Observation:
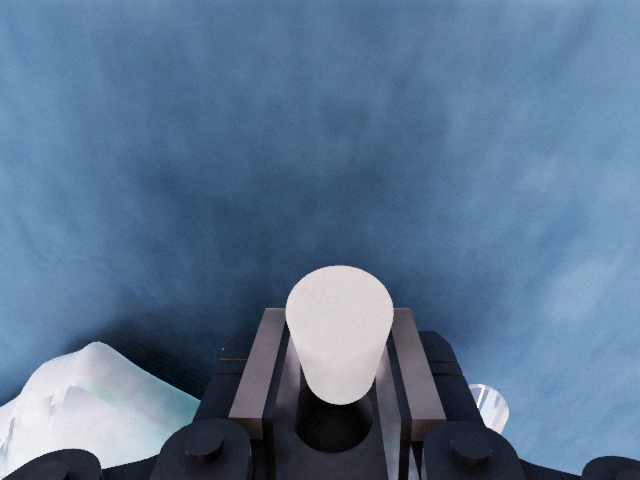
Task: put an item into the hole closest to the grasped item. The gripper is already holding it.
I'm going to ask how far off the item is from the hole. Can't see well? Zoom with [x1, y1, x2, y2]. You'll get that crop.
[160, 180, 460, 480]
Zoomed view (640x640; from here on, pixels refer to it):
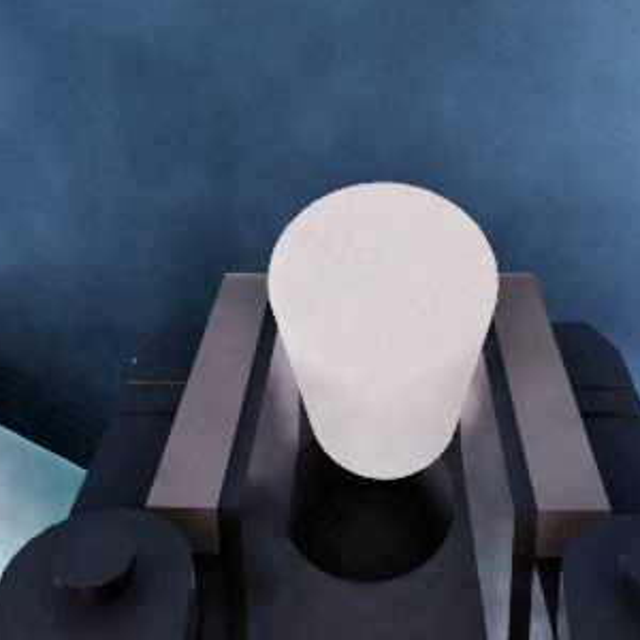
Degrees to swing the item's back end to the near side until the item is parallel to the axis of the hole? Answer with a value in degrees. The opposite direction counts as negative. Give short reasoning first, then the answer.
Leading end at (383, 407)
20 mm back along its center line: (382, 313)
If it were straight, that would be at (381, 281)
The difference has a component of 29.6 px to the near side
At about 8.24 px/mm, that's 29.6 / 8.24 = 3.6 mm
Its back end leans asin(3.6 / 20) = 10° that way, so its leading end points to the far side
Answer: -10
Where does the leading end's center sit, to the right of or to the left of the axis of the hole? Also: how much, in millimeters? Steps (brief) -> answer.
Leading end at (383, 407), hole at (367, 496)
Gap along the axis ≈ 20.4 mm
Pushed straight in, it lands at (384, 509)
Its miss has a component of 16.9 px right
Scale that way ≈ 8.3 px/mm
Offset = 16.9 / 8.3 = 2.0 mm
Answer: Right, 2.0 mm
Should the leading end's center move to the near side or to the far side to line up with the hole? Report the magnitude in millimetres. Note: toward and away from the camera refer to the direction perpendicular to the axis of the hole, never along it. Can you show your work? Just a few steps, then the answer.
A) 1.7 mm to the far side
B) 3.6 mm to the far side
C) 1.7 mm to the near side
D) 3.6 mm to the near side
Leading end at (383, 407), hole at (367, 496)
Gap along the axis ≈ 20.4 mm
Pushed straight in, it lands at (384, 509)
Its miss has a component of 13.2 px to the near side
Scale that way ≈ 7.67 px/mm
Offset = 13.2 / 7.67 = 1.7 mm
Answer: A
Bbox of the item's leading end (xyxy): [309, 340, 458, 481]
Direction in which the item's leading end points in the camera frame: [0.04, 0.65, 0.76]
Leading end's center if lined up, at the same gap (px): (364, 394)
